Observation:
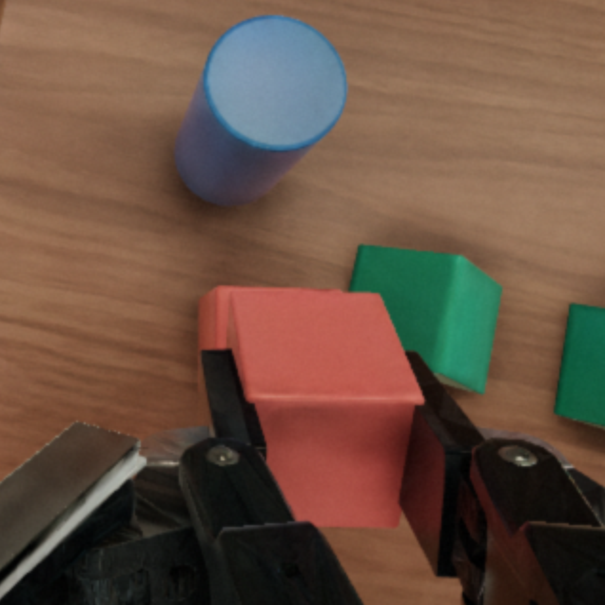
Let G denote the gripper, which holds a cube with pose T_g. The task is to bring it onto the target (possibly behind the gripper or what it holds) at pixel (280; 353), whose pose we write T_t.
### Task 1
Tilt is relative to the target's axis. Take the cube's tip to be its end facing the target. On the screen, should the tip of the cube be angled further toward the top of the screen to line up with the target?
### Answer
No
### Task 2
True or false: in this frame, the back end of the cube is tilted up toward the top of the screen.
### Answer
False
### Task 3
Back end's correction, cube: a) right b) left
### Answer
a
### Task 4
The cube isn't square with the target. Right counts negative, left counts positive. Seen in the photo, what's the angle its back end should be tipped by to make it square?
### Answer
-3.0°
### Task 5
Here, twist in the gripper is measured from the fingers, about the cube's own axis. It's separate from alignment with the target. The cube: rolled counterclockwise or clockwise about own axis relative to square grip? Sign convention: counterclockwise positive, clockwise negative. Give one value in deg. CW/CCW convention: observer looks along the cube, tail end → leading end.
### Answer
-1.1
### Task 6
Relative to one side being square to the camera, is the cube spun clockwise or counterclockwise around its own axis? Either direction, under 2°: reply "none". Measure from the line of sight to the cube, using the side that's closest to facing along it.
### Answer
Clockwise
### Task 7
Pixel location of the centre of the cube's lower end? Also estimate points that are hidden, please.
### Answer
(297, 351)
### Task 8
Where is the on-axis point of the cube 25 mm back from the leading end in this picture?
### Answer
(320, 445)
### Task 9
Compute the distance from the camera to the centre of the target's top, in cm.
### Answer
20.3 cm
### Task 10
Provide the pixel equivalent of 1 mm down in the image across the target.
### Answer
4.6
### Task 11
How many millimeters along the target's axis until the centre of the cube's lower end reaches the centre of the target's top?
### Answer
Unclear when looking along the axis: probably 17 to 38 mm. A side view would settle it.
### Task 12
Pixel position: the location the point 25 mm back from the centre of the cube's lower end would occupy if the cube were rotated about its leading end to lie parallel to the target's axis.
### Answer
(332, 347)
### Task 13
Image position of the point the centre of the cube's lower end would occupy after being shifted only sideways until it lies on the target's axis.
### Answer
(306, 350)
